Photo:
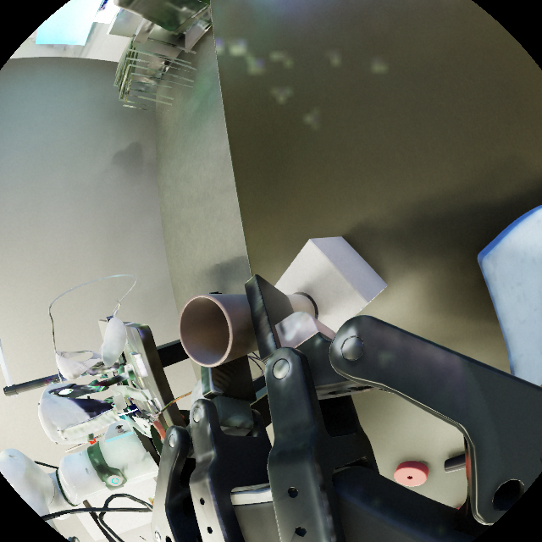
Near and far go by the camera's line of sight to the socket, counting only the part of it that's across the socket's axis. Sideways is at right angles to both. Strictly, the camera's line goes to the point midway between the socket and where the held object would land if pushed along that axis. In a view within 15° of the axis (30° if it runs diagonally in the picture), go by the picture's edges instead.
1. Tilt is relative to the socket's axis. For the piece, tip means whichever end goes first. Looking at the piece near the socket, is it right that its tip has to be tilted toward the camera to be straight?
Yes
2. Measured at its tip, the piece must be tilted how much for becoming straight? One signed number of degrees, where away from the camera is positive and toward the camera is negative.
-20°
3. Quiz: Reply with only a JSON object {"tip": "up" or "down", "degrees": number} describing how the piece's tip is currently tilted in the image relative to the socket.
{"tip": "down", "degrees": 5}
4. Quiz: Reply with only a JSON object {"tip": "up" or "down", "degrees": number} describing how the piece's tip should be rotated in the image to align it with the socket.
{"tip": "up", "degrees": 5}
